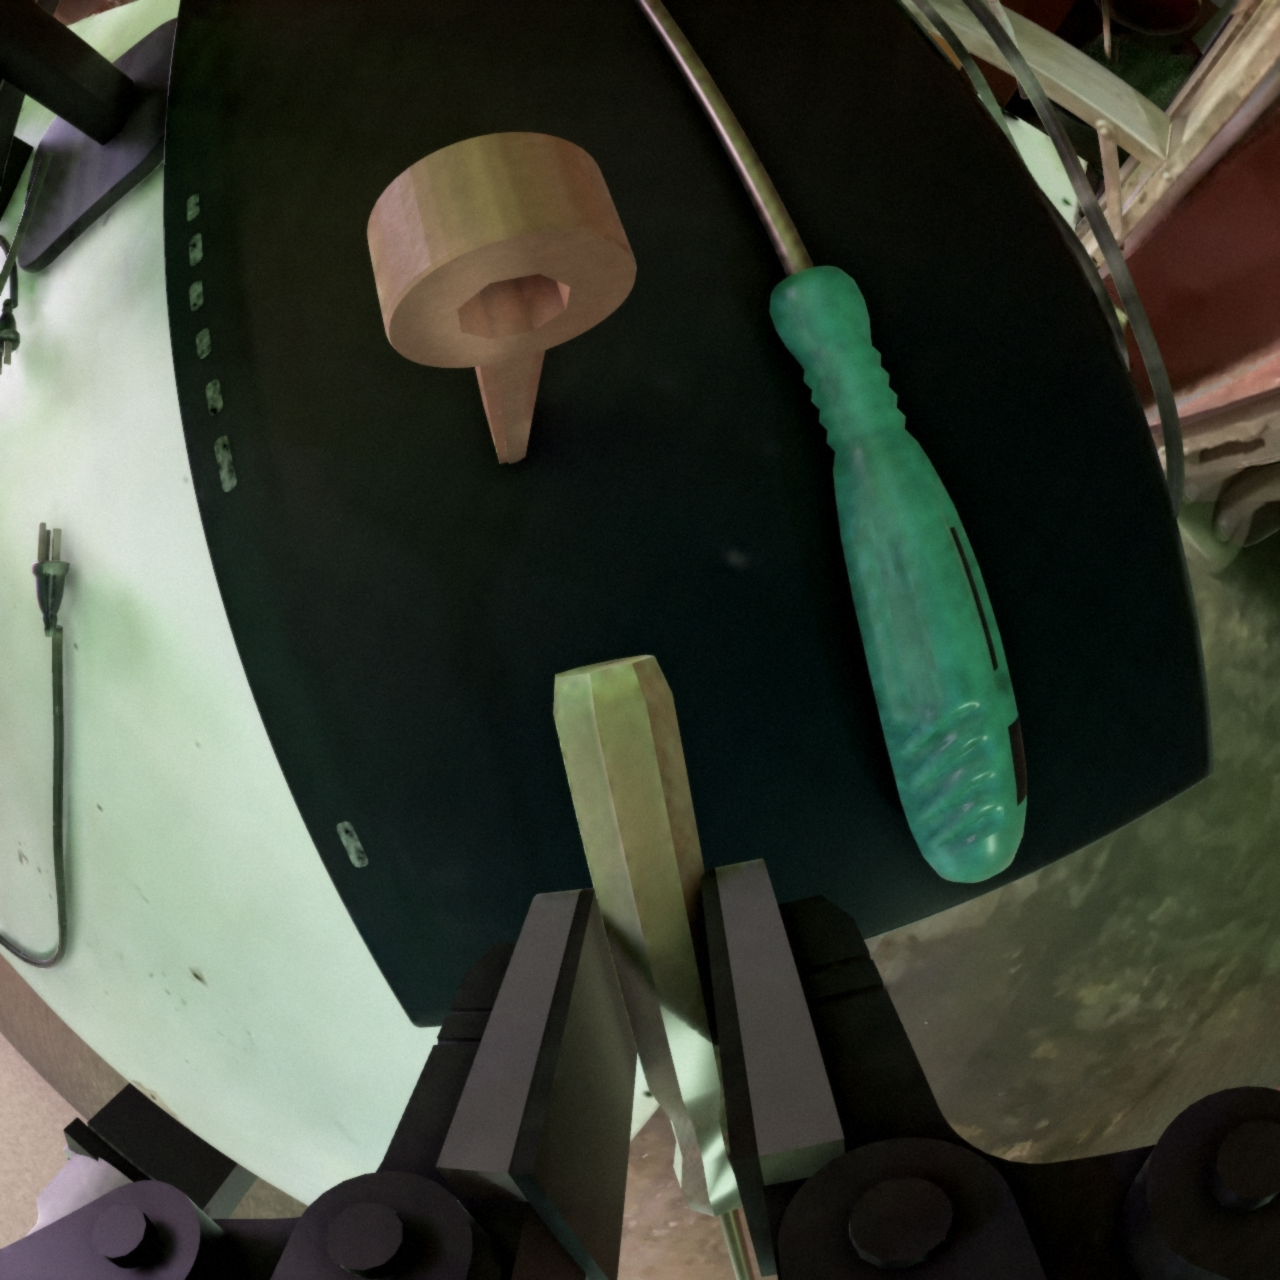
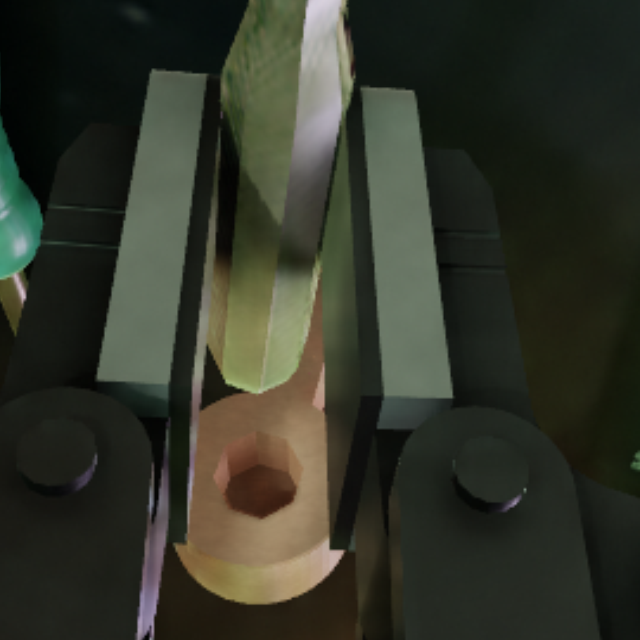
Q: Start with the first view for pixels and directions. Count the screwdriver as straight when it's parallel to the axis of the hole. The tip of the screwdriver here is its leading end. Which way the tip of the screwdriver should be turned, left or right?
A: It should be turned to the left.
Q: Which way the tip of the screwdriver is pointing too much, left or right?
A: It points too much to the right.
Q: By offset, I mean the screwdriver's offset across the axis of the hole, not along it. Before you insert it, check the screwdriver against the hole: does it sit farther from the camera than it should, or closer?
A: Closer
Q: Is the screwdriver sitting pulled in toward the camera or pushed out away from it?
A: Pulled in toward the camera, 3.5 mm.
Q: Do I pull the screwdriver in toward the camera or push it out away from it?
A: Push it out away from the camera, 3.5 mm.
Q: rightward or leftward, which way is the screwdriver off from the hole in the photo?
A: leftward
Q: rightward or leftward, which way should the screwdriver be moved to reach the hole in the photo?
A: rightward
